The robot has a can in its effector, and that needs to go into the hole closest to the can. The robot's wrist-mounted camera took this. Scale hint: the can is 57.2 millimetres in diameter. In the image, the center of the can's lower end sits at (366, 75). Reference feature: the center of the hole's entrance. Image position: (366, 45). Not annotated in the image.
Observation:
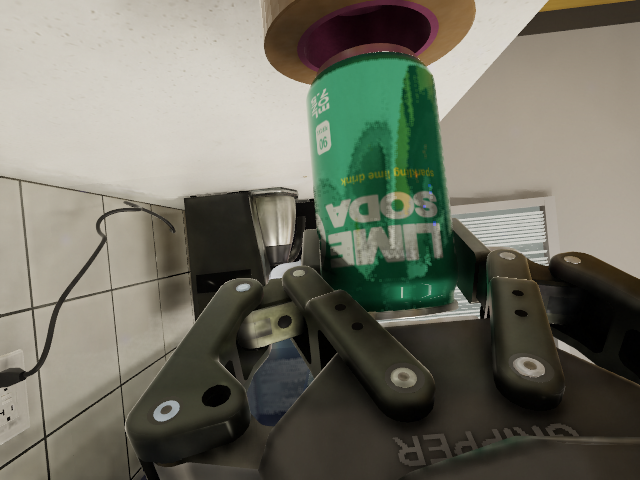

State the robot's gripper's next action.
Swing the can's rear end 6° further from the camera, pivoting on its leading end. Move the can 1.2 mm to the right and 5.6 mm further from the camera. Then guide it straight in.
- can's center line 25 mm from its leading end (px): (372, 128)
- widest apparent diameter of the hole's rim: 128 px
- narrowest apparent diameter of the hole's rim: 64 px
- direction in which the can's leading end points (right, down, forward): [-0.09, -0.99, 0.10]
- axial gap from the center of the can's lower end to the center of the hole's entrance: 16.3 mm
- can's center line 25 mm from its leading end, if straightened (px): (371, 129)
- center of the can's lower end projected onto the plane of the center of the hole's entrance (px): (362, 39)
